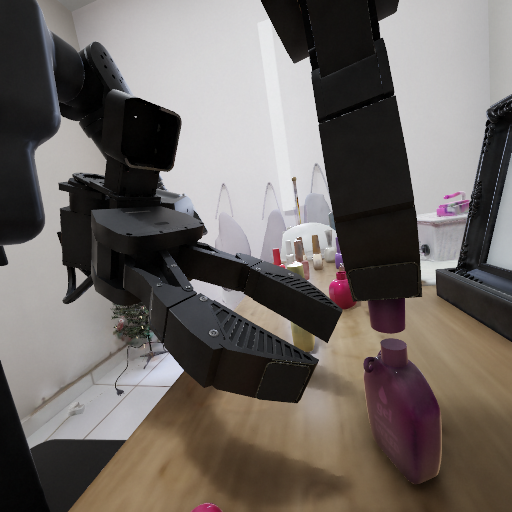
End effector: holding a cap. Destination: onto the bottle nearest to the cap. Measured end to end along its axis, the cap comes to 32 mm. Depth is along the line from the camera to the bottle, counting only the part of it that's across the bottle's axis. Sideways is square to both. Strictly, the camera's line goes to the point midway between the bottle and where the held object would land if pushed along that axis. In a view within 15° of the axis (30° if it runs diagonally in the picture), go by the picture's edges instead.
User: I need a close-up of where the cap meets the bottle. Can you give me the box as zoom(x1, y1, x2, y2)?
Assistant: zoom(330, 260, 430, 360)
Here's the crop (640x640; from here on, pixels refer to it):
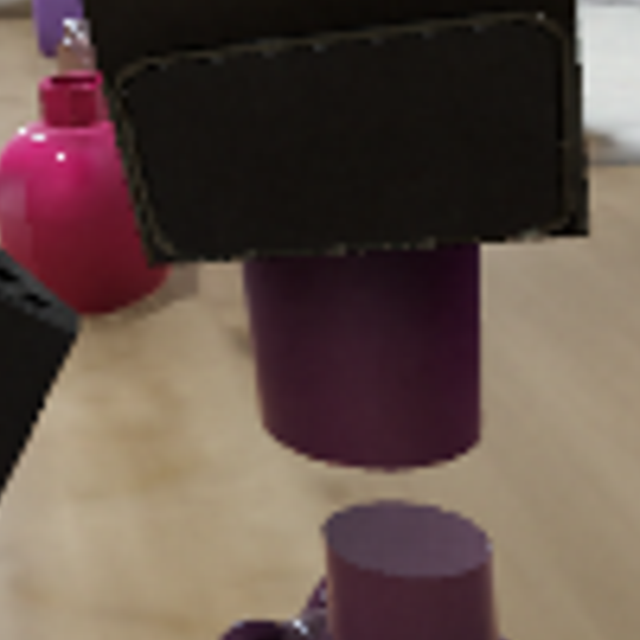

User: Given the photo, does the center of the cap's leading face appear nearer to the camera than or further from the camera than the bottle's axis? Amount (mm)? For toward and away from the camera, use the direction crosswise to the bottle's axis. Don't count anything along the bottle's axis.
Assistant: 0 mm

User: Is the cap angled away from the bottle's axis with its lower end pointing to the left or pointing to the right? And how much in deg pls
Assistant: Left, 1 degree

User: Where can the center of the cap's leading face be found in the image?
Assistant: [368, 429]

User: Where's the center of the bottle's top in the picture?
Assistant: [404, 537]

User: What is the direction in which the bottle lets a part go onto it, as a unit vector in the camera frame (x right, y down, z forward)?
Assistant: [0.15, 0.98, 0.14]

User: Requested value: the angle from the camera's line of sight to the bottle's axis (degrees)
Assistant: 61 degrees

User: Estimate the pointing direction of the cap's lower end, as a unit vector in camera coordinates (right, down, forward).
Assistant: [0.14, 0.98, 0.13]

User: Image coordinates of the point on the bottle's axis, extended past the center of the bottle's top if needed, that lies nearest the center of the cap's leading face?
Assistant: [396, 433]

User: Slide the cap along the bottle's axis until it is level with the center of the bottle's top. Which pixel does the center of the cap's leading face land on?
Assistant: [377, 533]
